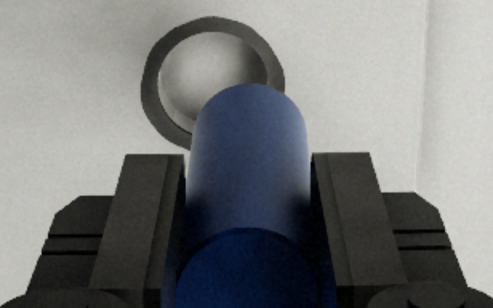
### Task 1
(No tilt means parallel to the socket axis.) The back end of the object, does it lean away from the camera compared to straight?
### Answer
Yes
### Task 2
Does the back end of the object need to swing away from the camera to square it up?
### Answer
No
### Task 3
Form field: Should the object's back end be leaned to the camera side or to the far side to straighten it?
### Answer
The back end should be leaned 2° to the camera side.
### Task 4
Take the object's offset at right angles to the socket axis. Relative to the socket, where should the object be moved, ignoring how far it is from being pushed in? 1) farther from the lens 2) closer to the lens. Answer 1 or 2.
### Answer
2
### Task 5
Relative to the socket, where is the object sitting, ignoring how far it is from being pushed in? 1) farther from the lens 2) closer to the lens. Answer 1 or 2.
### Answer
1
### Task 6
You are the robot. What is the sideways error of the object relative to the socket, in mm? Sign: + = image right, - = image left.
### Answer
+5.8 mm
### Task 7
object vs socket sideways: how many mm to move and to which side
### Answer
5.8 mm, left
